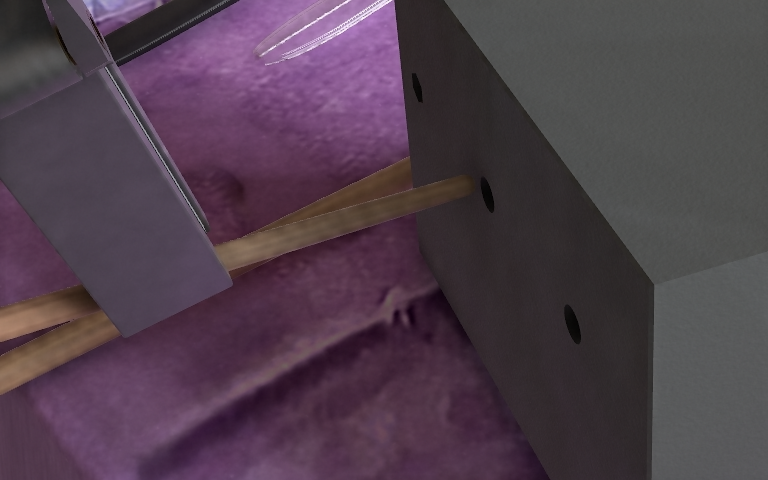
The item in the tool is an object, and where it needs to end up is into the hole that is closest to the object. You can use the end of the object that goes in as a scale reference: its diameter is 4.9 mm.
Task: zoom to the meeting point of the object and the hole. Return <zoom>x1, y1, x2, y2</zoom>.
<zoom>380, 90, 570, 280</zoom>
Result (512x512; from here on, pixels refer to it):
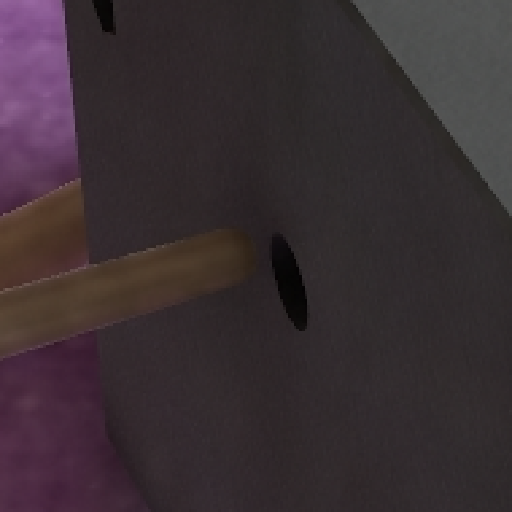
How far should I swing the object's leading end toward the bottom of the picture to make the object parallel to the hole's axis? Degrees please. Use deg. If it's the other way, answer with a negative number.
1
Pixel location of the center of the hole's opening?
x=289, y=282
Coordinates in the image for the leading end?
x=253, y=249
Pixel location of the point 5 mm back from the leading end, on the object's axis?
x=186, y=269
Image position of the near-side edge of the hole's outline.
x=302, y=278
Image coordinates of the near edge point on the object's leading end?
x=260, y=247
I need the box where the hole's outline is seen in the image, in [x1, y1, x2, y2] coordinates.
[270, 232, 308, 331]
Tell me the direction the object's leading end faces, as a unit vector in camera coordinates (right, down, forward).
[0.94, -0.28, 0.20]
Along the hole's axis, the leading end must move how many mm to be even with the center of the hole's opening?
1.9 mm
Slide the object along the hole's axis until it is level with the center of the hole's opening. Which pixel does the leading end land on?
x=278, y=242
